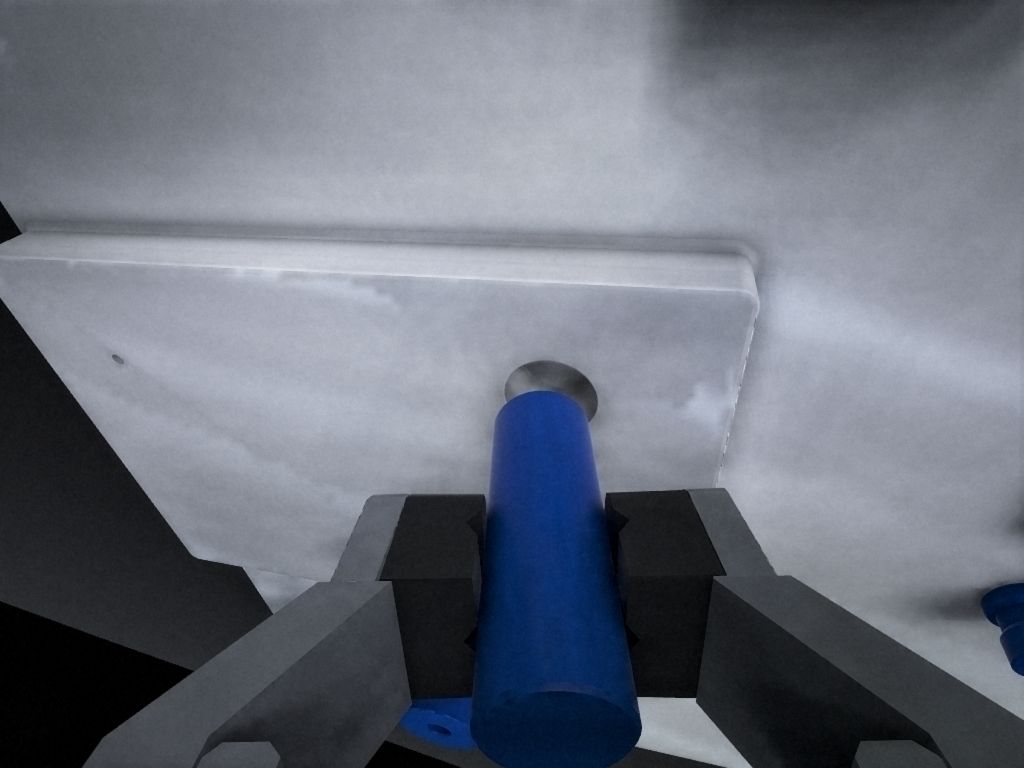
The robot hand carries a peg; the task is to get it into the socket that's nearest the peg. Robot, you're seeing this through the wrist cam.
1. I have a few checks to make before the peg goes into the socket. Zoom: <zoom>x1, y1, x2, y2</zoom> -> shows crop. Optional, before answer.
<zoom>130, 198, 700, 768</zoom>
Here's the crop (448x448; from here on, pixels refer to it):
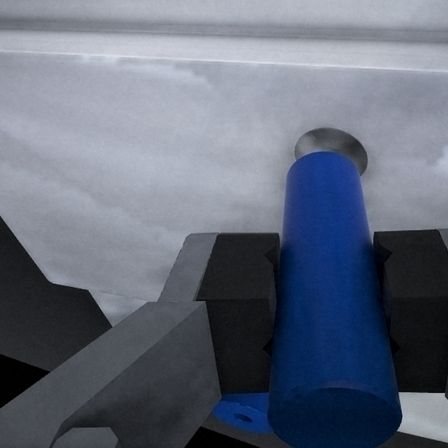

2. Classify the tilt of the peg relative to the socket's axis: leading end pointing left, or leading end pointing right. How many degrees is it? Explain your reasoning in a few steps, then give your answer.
Leading end at (323, 181)
30 mm back along its center line: (328, 294)
If it were straight, that would be at (288, 306)
The difference has a component of 34.4 px right
At about 6.3 px/mm, that's 34.4 / 6.3 = 5.5 mm
Its rear end leans asin(5.5 / 30) = 11° that way, so its leading end points left
So: 11° left

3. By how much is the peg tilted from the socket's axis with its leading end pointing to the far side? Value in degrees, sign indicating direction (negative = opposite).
11
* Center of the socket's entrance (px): (330, 158)
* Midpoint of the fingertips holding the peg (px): (326, 258)
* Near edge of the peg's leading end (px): (330, 150)
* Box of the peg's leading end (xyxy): [286, 150, 360, 210]
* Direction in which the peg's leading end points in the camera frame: [0.02, -0.51, 0.86]
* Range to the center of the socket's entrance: 9.9 cm
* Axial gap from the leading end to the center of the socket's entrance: 7.9 mm
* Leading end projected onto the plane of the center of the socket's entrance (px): (329, 158)
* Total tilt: 15°
